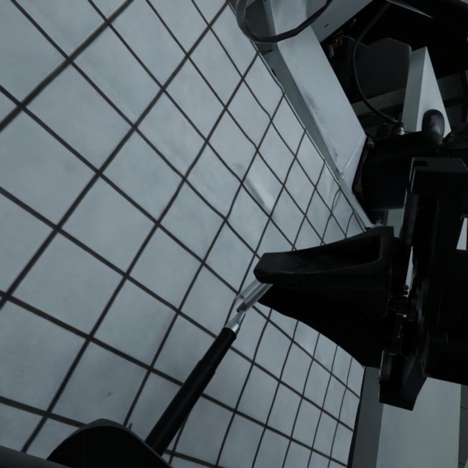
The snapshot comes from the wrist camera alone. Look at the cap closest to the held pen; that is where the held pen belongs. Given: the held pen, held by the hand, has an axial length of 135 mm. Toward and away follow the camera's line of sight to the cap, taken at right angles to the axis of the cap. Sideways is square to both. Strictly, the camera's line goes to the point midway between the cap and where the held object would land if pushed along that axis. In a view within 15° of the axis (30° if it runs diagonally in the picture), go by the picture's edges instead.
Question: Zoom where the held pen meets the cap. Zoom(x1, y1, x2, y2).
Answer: zoom(180, 260, 280, 360)
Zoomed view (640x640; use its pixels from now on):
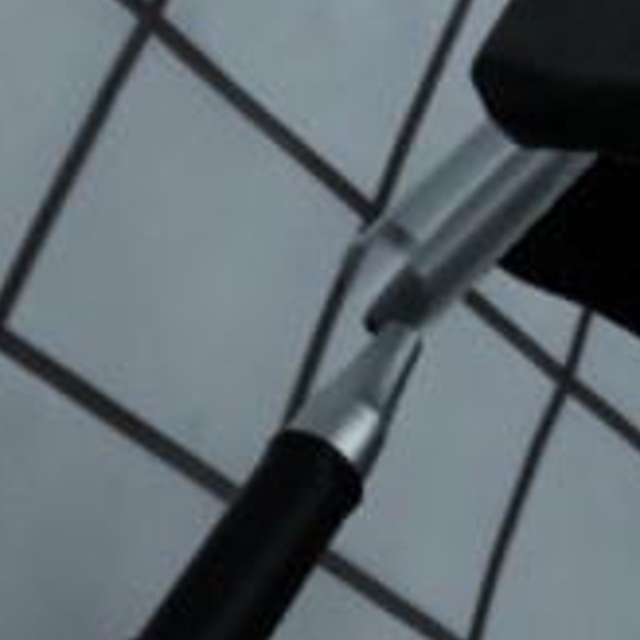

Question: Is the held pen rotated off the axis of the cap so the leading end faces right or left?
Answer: left
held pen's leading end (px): (404, 335)
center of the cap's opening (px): (386, 290)
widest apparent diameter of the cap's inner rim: 107 px
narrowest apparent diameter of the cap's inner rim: 64 px
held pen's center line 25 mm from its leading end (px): (255, 561)
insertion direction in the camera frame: [0.59, -0.43, 0.69]
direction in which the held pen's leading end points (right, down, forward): [0.47, -0.52, 0.71]
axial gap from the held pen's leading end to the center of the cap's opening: 1.0 mm
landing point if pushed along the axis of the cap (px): (411, 328)
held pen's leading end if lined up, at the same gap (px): (379, 297)
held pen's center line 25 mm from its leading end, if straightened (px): (217, 527)
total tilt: 9°
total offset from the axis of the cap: 3.9 mm
